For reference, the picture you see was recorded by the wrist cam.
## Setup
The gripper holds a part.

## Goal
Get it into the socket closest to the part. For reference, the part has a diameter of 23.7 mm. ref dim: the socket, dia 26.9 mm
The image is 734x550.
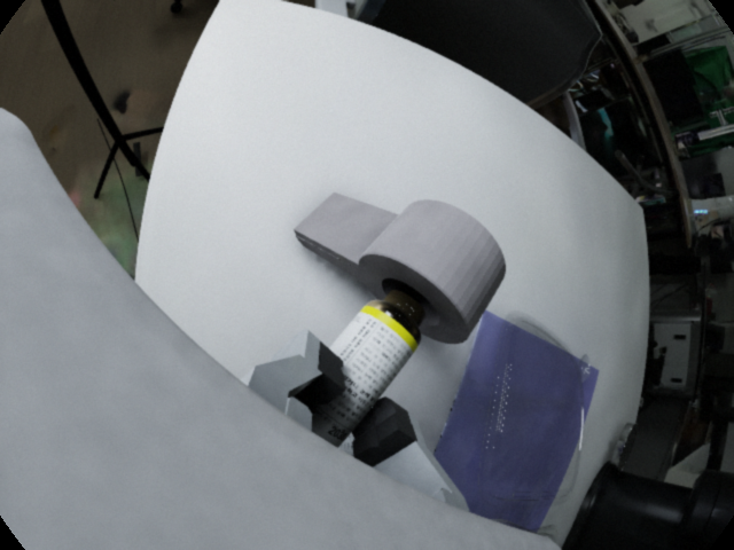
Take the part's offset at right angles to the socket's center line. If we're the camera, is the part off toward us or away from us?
toward us
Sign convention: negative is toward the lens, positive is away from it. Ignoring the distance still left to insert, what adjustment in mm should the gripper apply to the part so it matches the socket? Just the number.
5
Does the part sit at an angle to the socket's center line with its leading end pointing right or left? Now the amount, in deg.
0 degrees
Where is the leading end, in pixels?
[407, 304]
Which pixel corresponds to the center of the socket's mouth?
[409, 303]
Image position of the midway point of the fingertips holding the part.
[346, 387]
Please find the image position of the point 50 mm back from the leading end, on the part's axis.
[318, 415]
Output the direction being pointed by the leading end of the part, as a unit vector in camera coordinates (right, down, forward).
[0.62, -0.72, 0.33]
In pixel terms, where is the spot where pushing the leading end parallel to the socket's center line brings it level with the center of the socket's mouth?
[412, 298]
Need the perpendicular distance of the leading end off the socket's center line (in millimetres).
5 mm
